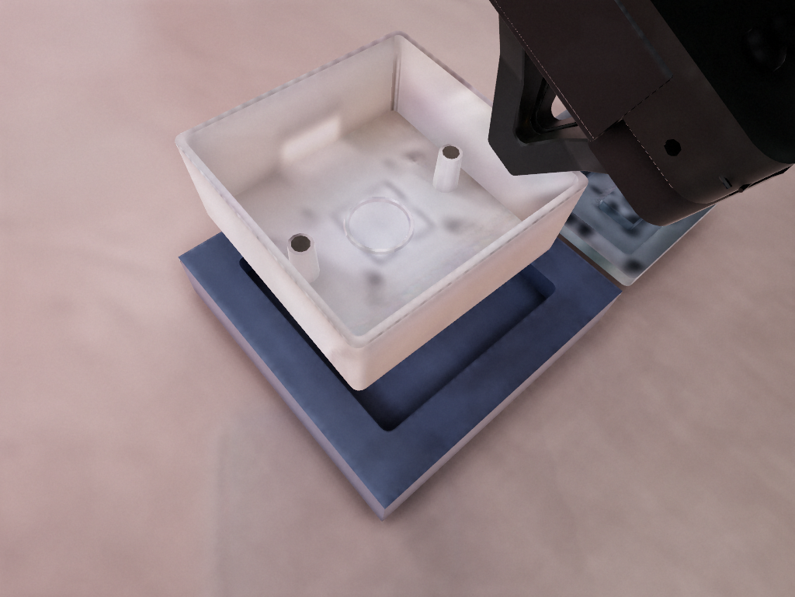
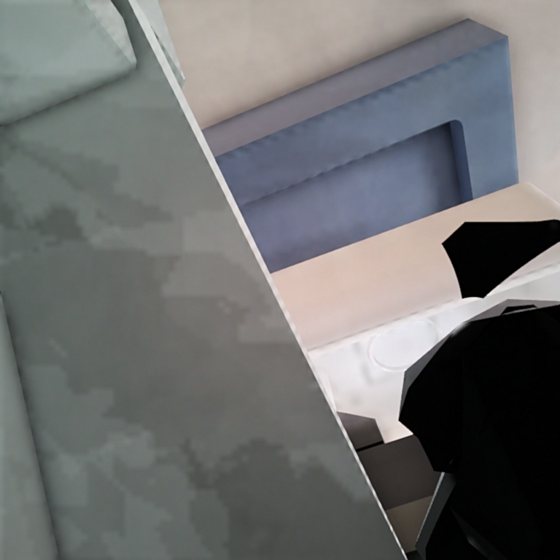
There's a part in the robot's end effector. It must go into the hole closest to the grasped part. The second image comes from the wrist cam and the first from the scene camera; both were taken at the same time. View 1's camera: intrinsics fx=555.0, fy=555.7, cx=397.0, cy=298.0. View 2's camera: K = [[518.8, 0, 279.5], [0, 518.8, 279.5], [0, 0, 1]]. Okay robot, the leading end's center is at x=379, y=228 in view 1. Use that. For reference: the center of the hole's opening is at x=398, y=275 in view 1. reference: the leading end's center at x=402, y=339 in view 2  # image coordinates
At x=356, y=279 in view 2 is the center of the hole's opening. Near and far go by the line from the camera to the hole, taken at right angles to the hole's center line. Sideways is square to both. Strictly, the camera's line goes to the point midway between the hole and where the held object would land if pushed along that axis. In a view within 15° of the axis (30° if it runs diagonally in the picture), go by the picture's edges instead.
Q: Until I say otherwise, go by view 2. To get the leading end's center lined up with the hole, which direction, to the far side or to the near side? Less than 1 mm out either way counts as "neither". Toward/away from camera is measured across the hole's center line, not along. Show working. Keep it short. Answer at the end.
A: View 2: leading end at x=402, y=339, hole at x=356, y=279
View 1: leading end at x=379, y=228, hole at x=398, y=275
Let g be the gap along the axis, d the offset away from view 2's camera, and s the offset to the right in view 2
s ≈ 5.4 mm
In view 2 it looks 22.8 mm out along the axis: 0.65 g + 0.76 d - 0.02 s = 22.8
In view 1 it looks -8.3 mm across the axis (right is positive): -0.79 d - 0.62 s = -8.3
Solving: g = 27.9 mm, d = 6.3 mm
Answer: near side
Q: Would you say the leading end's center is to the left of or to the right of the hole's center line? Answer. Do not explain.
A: right
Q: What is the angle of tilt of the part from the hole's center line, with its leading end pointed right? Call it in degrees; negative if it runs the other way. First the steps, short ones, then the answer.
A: Leading end at x=402, y=339
10 mm back along its center line: x=413, y=362
If it were straight, that would be at x=413, y=362
The difference has a component of 0.3 px right
At about 3.43 px/mm, that's 0.3 / 3.43 = 0.1 mm
Its rear end leans asin(0.1 / 10) = 1° that way, so its leading end points left
Answer: -1
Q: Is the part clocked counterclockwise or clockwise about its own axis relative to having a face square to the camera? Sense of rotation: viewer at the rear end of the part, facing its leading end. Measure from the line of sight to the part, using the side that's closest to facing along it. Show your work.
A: Across its leading end, its midline runs from x=275, y=383 to x=534, y=293
Square to the camera, that would run from x=282, y=393 to x=532, y=280
So it's rolled about 8° clockwise
Answer: clockwise
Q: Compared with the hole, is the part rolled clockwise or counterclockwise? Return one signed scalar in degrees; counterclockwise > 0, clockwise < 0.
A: -2
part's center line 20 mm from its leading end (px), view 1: x=380, y=188
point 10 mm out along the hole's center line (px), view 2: x=364, y=297
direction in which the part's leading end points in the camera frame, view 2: [-0.15, -0.59, 0.79]
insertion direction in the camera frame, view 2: [-0.14, -0.59, 0.79]
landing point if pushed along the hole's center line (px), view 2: x=376, y=285
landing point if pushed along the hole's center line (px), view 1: x=376, y=273
